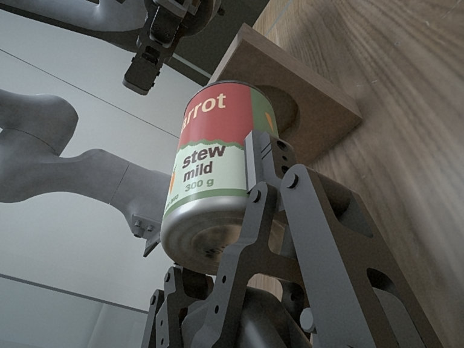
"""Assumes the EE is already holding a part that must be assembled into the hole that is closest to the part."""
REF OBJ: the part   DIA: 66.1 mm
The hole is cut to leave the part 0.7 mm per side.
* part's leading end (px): x=229, y=122

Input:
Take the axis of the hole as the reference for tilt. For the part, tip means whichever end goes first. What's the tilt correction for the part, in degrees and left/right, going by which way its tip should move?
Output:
3.9° right
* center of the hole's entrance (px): x=260, y=121
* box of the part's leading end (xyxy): [184, 79, 275, 156]
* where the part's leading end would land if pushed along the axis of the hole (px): x=232, y=99
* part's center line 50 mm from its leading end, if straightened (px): x=223, y=170

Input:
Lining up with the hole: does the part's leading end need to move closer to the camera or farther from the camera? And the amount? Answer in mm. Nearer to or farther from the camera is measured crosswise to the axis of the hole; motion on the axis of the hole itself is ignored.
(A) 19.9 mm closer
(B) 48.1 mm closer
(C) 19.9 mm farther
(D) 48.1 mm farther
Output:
C
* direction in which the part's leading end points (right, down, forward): [0.00, -0.71, 0.70]
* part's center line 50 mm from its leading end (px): x=229, y=171
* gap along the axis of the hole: 31.8 mm
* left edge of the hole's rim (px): x=220, y=119
